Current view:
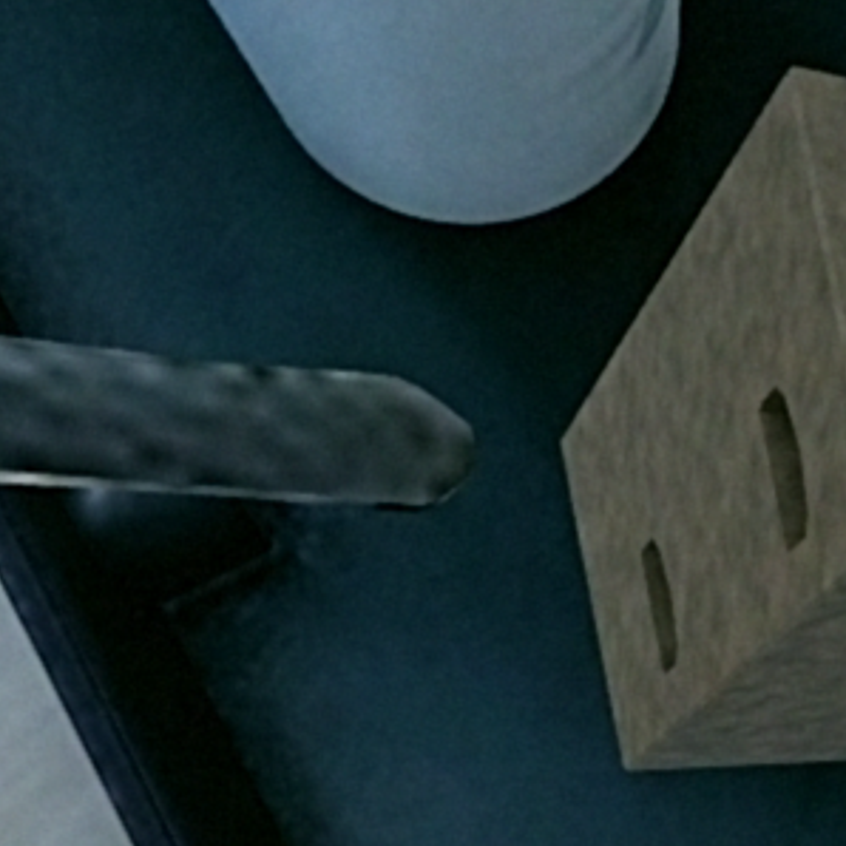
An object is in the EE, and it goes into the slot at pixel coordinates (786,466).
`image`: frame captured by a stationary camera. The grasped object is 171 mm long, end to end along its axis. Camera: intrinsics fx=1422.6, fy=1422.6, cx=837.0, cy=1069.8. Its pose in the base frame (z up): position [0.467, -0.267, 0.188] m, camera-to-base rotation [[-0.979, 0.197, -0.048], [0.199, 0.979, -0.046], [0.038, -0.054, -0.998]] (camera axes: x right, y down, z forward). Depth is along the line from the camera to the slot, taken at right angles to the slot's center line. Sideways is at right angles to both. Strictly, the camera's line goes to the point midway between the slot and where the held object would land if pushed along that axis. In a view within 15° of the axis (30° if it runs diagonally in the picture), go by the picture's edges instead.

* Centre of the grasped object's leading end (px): (470, 448)
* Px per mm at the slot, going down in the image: 14.2
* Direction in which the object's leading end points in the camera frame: [0.82, -0.15, 0.56]
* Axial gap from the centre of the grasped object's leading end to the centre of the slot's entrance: 21.3 mm
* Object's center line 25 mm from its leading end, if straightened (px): (97, 423)
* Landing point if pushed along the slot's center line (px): (726, 465)

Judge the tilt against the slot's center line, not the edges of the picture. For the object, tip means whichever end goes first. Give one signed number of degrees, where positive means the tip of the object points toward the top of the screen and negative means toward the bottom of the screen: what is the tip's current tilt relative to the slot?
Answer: -2

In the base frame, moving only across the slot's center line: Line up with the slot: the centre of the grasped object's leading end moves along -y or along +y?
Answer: +y

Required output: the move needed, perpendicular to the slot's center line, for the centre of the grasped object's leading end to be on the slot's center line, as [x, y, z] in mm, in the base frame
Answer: [-4.1, 4.7, 7.9]

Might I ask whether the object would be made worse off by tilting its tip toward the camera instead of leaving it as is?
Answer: No

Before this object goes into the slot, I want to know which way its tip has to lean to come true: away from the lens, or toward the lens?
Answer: Toward the lens

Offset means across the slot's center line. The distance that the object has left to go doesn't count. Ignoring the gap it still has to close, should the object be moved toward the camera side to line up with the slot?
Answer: Yes

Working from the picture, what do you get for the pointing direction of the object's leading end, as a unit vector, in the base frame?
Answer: [-0.86, -0.01, -0.52]

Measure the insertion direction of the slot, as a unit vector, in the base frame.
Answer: [-0.89, 0.00, -0.46]
